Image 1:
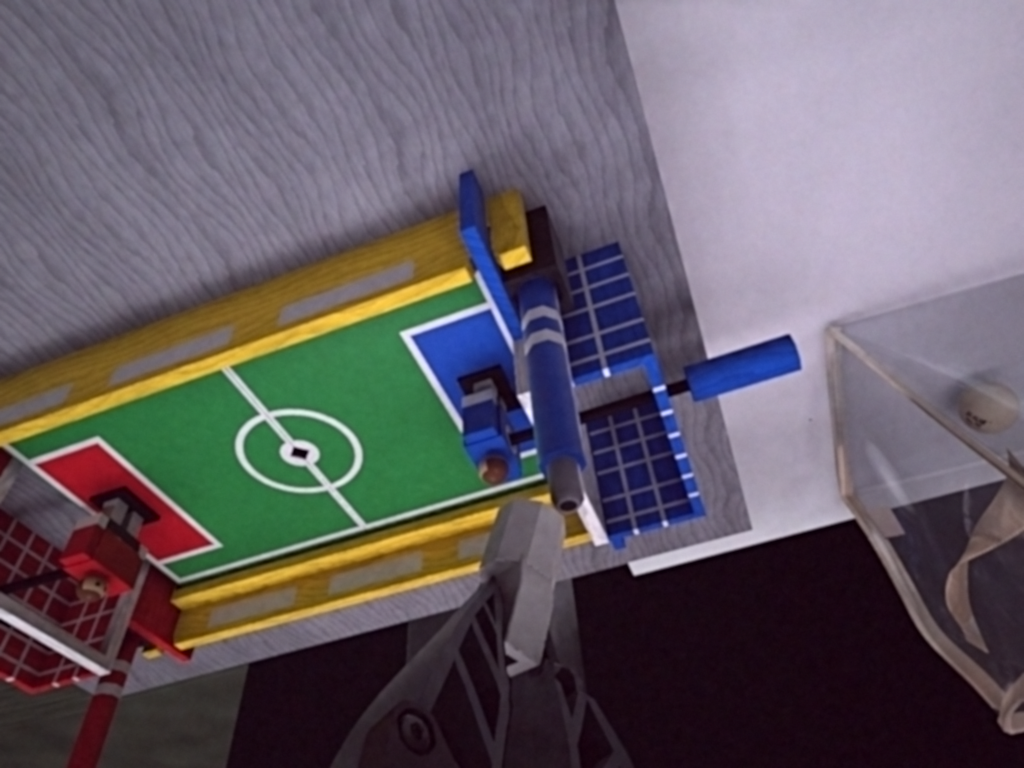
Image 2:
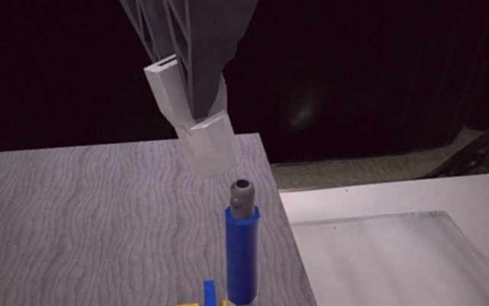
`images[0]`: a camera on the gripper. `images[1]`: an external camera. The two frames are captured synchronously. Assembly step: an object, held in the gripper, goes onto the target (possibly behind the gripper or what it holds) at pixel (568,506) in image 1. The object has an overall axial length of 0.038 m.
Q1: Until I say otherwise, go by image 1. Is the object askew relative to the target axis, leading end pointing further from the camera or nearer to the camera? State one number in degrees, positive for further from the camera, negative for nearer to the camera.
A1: 4

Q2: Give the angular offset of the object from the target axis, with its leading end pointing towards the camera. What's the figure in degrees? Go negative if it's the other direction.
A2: -4
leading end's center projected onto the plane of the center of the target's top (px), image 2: (216, 176)
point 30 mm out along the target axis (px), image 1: (584, 616)
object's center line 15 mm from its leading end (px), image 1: (517, 572)

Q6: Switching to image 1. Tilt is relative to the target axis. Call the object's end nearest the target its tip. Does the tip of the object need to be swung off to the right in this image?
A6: No.

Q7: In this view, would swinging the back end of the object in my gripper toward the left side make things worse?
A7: Yes
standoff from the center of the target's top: 5.6 mm
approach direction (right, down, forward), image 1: [-0.06, -0.67, 0.74]
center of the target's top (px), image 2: (242, 183)
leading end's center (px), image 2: (216, 163)
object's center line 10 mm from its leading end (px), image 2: (207, 137)
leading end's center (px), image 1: (532, 521)

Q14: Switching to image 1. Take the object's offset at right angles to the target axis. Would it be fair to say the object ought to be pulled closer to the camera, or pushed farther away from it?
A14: pushed

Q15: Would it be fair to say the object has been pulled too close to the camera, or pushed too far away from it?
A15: pulled
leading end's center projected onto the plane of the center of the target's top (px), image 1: (530, 502)
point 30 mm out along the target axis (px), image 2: (243, 105)

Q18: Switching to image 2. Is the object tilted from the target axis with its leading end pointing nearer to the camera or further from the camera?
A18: nearer

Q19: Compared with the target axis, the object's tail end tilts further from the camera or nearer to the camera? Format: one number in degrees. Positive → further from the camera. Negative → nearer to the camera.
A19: 6
